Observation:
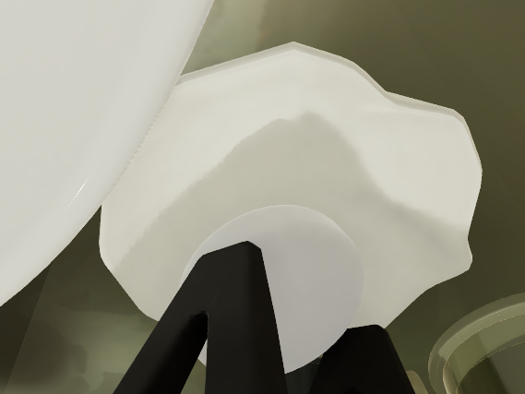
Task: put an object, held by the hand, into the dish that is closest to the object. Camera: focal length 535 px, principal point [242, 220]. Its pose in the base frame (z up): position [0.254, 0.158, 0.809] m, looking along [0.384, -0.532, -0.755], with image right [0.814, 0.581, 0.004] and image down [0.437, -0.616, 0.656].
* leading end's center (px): [262, 279]
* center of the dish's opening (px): [289, 238]
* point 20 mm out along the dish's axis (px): [295, 299]
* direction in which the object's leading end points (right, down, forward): [-0.34, -0.50, 0.80]
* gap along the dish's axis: 11.1 mm
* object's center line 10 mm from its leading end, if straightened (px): [264, 312]
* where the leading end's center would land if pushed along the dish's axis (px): [261, 247]
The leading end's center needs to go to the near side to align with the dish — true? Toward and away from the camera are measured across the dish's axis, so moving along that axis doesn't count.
yes
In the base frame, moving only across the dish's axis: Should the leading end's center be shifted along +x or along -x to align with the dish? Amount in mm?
3.7 mm +x
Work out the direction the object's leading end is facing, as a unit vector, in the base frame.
[-0.19, -0.31, -0.93]
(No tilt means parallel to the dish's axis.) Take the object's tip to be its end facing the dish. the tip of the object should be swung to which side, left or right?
right
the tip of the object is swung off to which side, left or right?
left
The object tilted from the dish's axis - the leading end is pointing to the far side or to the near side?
far side
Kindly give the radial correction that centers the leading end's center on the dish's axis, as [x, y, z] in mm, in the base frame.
[3.7, 6.7, 0.0]
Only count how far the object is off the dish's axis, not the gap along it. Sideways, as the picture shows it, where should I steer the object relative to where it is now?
Further right
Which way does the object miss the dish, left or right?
left
